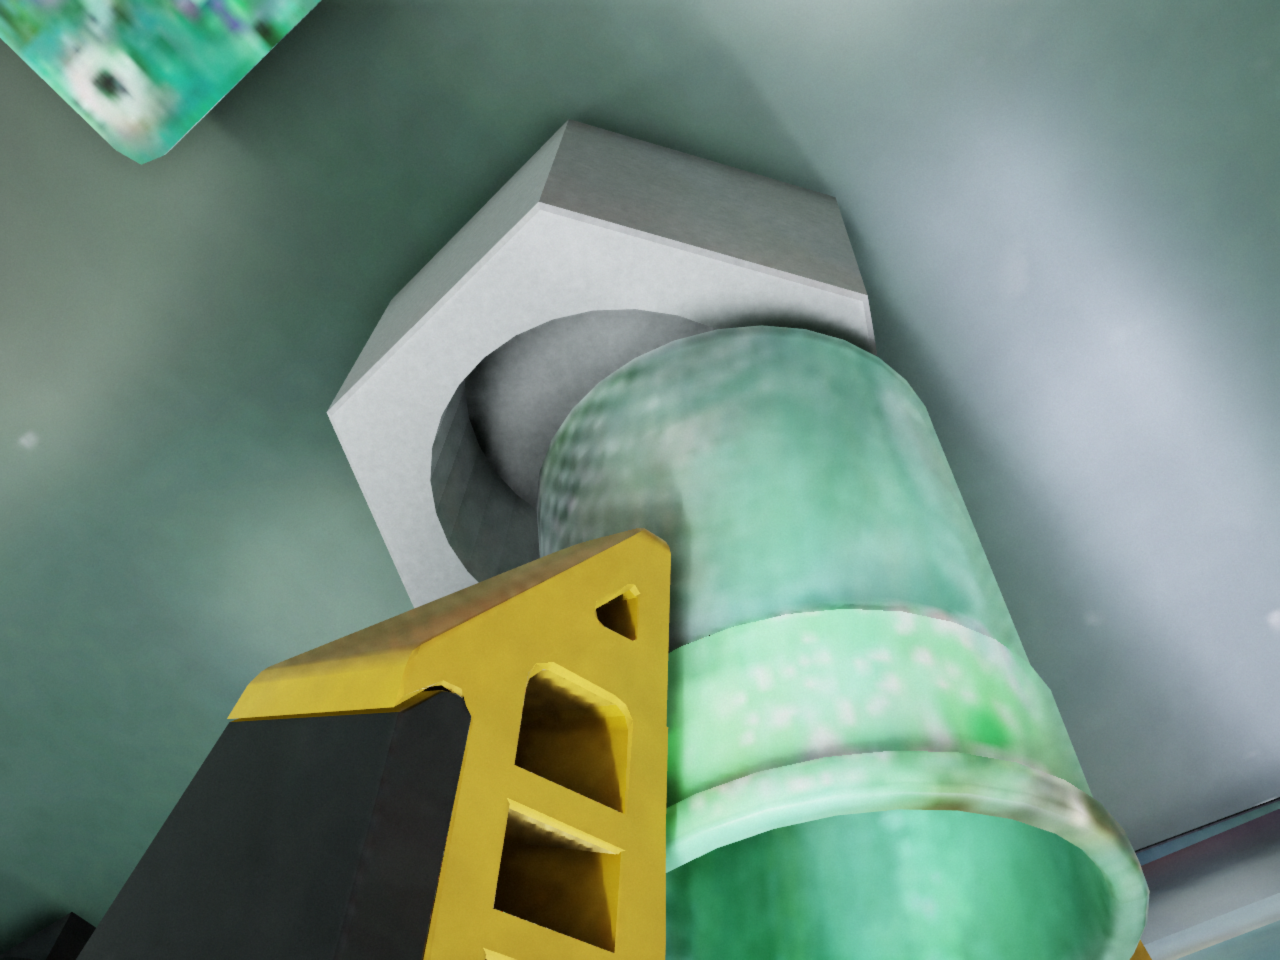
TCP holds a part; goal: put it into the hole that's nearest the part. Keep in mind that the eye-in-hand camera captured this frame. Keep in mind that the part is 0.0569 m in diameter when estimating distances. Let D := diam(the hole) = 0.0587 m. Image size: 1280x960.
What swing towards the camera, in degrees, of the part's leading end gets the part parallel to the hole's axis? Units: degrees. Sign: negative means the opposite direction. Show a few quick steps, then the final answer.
Leading end at [737, 493]
50 mm back along its center line: [804, 787]
If it were straight, that would be at [752, 748]
The difference has a component of 42.8 px away from the camera
At about 6.76 px/mm, that's 42.8 / 6.76 = 6.3 mm
Its back end leans asin(6.3 / 50) = 7° that way, so its leading end points towards the camera
Final answer: -7
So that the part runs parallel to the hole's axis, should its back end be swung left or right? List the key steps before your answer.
Leading end at [737, 493]
50 mm back along its center line: [804, 787]
If it were straight, that would be at [752, 748]
The difference has a component of 56.4 px right
At about 9.4 px/mm, that's 56.4 / 9.4 = 6.0 mm
Its back end leans asin(6.0 / 50) = 7° that way, so its leading end points left
Final answer: Left
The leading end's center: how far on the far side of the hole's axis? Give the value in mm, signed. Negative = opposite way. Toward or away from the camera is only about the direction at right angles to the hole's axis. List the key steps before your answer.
Leading end at [737, 493], hole at [627, 492]
Gap along the axis ≈ 6.4 mm
Pushed straight in, it lands at [736, 470]
Its miss has a component of 24.0 px towards the camera
Scale that way ≈ 5.74 px/mm
Offset = 24.0 / 5.74 = 4.2 mm
Final answer: -4.2
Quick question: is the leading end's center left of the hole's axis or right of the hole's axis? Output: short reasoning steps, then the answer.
Leading end at [737, 493], hole at [627, 492]
Gap along the axis ≈ 6.4 mm
Pushed straight in, it lands at [736, 470]
Its miss has a component of 108.8 px right
Scale that way ≈ 6.76 px/mm
Offset = 108.8 / 6.76 = 16.1 mm
Final answer: Right
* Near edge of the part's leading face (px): [751, 319]
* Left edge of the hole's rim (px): [430, 488]
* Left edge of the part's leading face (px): [536, 505]
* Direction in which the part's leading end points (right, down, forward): [-0.08, -0.63, 0.78]
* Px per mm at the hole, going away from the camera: 5.7
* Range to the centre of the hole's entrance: 17.1 cm
